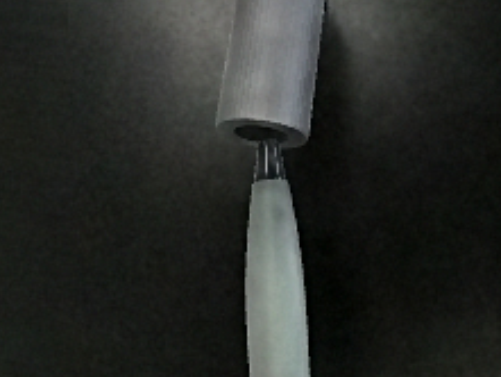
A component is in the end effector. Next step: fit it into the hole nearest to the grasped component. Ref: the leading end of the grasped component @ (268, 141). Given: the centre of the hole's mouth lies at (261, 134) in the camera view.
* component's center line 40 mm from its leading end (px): (278, 358)
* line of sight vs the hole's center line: 73°
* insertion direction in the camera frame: [0.11, -0.94, 0.31]
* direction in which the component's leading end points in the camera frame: [-0.06, -0.95, 0.30]
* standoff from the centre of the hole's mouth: 1.3 mm
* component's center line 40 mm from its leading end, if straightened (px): (238, 357)
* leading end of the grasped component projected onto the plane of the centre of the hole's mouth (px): (269, 135)
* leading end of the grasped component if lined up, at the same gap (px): (260, 140)
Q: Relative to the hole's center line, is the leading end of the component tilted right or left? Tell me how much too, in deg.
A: left, 10°
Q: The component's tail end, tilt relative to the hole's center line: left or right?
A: right
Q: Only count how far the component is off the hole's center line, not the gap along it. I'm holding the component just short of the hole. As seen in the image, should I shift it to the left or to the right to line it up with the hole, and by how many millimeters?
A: To the left, 1.5 mm
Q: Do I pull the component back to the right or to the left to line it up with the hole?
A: left
